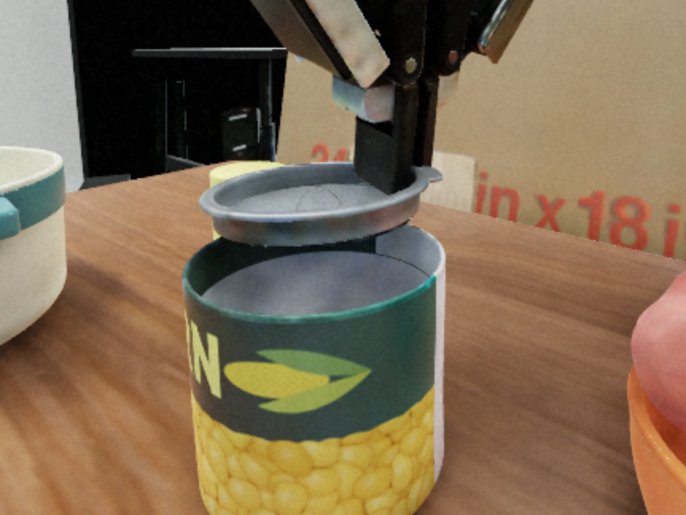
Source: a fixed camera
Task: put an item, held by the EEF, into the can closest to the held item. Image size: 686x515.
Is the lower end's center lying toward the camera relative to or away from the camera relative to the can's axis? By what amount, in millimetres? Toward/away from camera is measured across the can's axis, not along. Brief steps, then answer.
Lower end at (319, 212), can at (319, 254)
Gap along the axis ≈ 3.1 mm
Pushed straight in, it lands at (319, 223)
Its miss has a component of 31.3 px away from the camera
Scale that way ≈ 1.28 px/mm
Offset = 31.3 / 1.28 = 24.5 mm
=> away, 24.5 mm
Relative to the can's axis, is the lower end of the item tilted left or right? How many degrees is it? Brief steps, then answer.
Lower end at (319, 212)
10 mm back along its center line: (317, 180)
If it were straight, that would be at (318, 180)
The difference has a component of 0.8 px left
At about 3.4 px/mm, that's 0.8 / 3.4 = 0.2 mm
Its top leans asin(0.2 / 10) = 1° that way, so its lower end points right
=> right, 1°
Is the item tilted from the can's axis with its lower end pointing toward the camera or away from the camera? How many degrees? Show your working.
If it were straight, the item would be seen about 72° from end-on
It's seen about 73° from end-on
Its top leans 73 - 72 = 1° away from the camera, so its lower end points toward the camera
=> toward, 1°
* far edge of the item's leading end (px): (318, 187)
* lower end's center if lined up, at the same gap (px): (318, 242)
